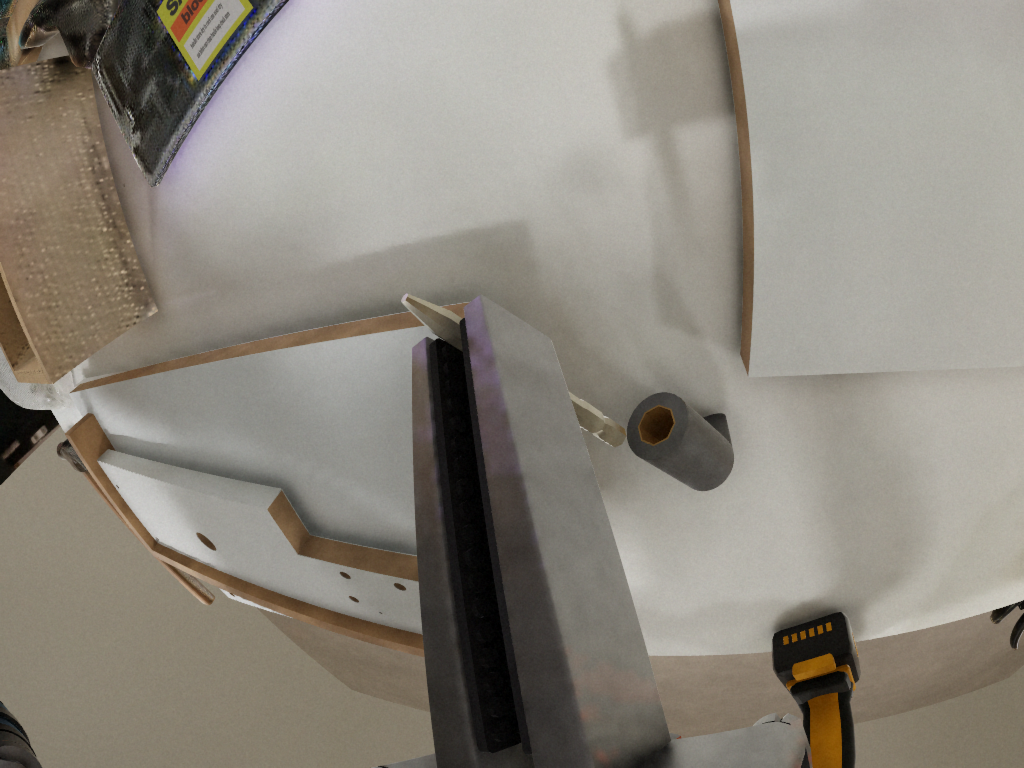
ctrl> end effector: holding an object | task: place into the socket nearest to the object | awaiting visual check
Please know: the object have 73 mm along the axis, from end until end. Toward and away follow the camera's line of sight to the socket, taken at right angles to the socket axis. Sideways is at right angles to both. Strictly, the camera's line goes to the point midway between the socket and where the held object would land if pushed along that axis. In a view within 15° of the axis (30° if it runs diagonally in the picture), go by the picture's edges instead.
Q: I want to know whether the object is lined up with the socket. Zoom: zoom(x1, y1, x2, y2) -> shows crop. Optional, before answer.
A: zoom(570, 370, 730, 530)
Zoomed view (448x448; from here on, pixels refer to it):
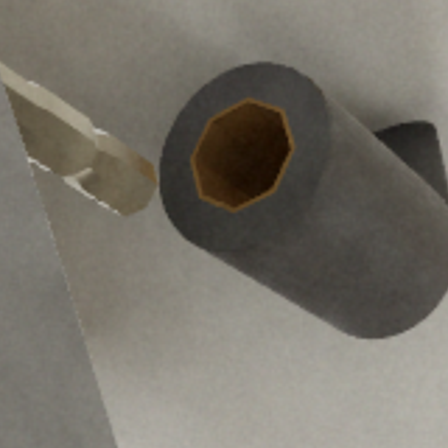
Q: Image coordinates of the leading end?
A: (130, 186)
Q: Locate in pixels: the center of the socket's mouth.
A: (241, 154)
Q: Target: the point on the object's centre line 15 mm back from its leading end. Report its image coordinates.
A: (48, 132)
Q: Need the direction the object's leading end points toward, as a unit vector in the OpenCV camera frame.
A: [0.67, 0.41, 0.62]
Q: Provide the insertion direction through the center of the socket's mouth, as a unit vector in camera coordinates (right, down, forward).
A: [0.71, 0.42, 0.57]
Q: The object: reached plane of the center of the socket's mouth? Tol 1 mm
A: No
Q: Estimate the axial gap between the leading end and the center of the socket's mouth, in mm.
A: 13 mm
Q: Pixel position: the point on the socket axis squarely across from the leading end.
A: (177, 107)
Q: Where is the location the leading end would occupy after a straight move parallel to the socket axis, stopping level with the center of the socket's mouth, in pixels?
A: (198, 227)
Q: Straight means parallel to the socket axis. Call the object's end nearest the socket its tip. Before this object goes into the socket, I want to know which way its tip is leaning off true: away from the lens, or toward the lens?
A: Away from the lens
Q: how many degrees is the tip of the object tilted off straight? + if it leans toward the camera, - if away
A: -4°
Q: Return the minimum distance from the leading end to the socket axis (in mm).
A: 9 mm
